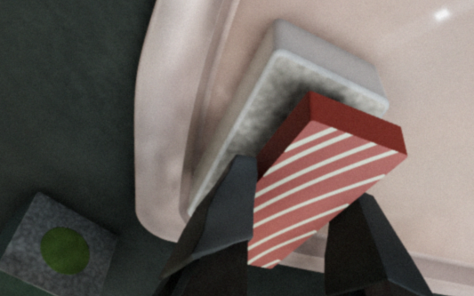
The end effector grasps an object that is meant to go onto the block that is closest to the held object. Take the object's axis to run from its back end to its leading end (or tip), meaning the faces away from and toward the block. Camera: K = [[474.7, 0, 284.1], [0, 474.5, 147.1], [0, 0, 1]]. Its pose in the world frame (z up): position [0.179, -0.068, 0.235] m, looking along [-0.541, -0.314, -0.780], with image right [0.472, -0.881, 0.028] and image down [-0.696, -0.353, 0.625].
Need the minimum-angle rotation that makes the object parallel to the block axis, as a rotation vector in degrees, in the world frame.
[-6, 12, 0]
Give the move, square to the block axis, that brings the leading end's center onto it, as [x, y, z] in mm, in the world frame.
[-3.7, 0.4, 0.0]
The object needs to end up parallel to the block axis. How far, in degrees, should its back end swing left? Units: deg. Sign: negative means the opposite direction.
-1
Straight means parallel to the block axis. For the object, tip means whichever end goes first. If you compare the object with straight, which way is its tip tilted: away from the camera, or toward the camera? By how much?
Toward the camera, 13 degrees
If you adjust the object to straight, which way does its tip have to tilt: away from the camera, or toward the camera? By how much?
Away from the camera, 13 degrees
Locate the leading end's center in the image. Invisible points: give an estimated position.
[286, 184]
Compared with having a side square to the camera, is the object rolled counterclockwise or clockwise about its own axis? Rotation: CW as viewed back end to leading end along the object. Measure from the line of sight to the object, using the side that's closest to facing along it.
Clockwise
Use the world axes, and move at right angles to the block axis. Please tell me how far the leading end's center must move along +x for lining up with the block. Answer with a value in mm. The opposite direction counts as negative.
-3.7
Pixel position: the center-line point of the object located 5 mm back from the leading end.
[286, 199]
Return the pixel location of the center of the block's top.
[278, 166]
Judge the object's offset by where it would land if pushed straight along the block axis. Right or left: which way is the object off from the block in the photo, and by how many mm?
Right, 2.1 mm
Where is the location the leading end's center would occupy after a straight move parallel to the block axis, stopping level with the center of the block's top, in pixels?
[285, 158]
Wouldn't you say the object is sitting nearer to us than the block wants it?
Yes
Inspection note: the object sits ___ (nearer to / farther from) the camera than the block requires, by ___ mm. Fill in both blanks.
Nearer to, 3.0 mm
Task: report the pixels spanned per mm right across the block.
3.2
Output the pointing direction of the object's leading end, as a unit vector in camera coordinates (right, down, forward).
[-0.02, -0.79, 0.61]
